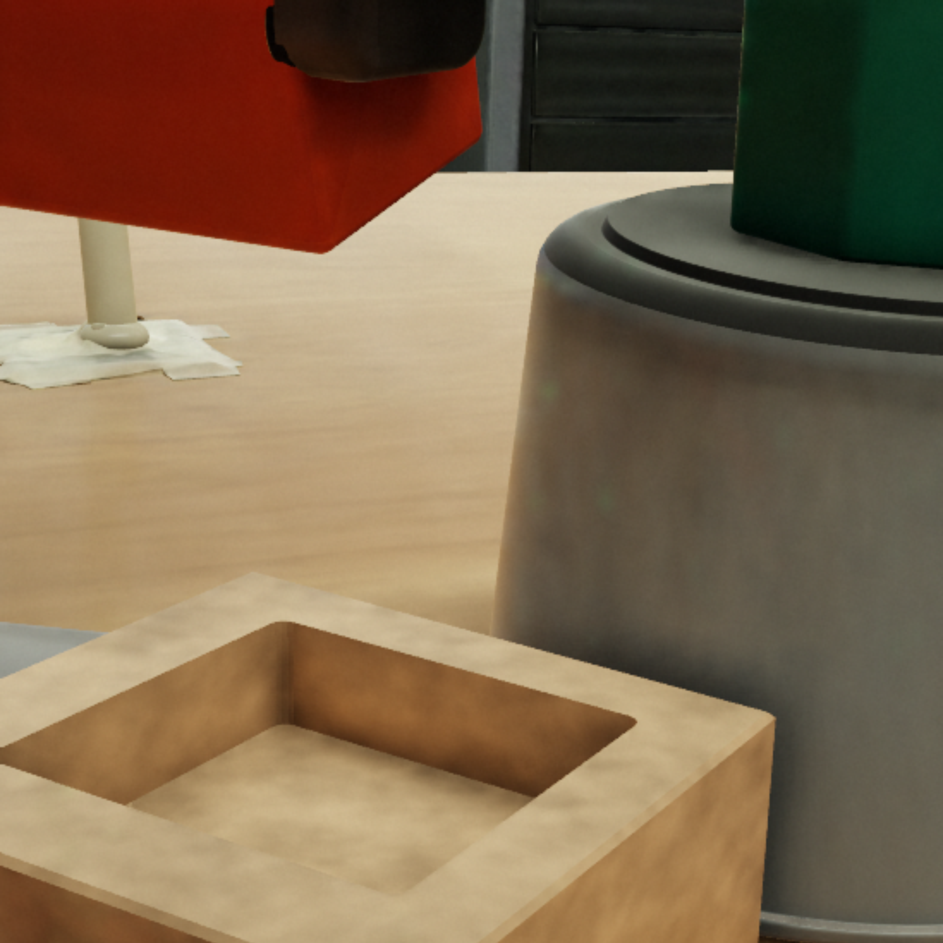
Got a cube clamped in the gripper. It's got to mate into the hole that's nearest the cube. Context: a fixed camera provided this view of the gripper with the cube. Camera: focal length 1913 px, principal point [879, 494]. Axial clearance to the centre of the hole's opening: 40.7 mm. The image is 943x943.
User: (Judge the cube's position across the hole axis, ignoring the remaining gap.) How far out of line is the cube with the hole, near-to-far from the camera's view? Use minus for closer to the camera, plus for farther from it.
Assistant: +28.3 mm

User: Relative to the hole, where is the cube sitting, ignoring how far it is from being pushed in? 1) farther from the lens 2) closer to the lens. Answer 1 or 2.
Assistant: 1

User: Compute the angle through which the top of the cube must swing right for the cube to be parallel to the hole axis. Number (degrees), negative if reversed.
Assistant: 6.8

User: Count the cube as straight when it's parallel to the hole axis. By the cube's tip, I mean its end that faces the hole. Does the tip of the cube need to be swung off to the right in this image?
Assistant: No.

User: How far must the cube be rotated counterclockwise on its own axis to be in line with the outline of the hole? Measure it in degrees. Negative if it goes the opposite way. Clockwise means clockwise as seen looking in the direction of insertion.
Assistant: -7.7

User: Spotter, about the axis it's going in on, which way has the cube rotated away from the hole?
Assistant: Counterclockwise

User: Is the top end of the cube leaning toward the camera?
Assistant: Yes

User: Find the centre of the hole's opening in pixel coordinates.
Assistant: [331, 737]

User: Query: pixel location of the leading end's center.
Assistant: [241, 173]

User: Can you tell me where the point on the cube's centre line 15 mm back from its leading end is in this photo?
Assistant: [214, 2]

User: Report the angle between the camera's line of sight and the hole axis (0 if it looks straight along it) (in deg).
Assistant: 63.9°

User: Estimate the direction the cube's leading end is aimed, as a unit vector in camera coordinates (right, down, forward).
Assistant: [-0.02, 0.86, 0.51]

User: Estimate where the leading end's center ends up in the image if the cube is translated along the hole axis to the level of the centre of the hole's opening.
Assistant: [248, 607]
